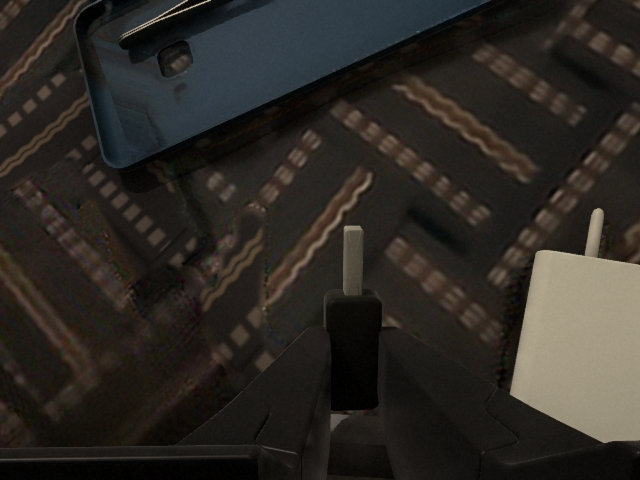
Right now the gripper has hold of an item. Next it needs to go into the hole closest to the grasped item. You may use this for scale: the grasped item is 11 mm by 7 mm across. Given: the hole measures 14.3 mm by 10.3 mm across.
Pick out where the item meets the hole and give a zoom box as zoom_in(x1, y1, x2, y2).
zoom_in(140, 120, 500, 480)
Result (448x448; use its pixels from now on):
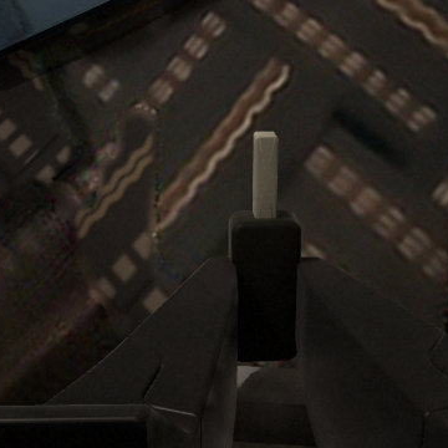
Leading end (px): (262, 352)
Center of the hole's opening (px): (276, 422)
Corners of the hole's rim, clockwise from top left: (232, 400), (321, 405), (325, 447), (227, 441)
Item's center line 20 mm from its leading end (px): (264, 239)
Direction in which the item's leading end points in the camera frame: [0.00, 0.97, 0.23]
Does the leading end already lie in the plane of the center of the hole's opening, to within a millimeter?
No
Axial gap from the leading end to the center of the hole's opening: 6 mm
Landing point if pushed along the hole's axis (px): (261, 386)
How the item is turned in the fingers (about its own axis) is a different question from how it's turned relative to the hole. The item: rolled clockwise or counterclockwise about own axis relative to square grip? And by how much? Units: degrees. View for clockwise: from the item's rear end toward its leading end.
2° counterclockwise
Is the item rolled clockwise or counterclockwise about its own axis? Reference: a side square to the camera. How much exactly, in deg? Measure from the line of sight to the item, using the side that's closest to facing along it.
7° counterclockwise
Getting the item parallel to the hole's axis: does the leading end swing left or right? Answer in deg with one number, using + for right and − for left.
0
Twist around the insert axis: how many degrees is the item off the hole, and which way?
8°, counterclockwise
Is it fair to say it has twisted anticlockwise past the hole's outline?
Yes
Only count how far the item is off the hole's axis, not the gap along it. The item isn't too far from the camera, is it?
Yes, it is.
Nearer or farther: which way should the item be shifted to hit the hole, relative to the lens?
Nearer
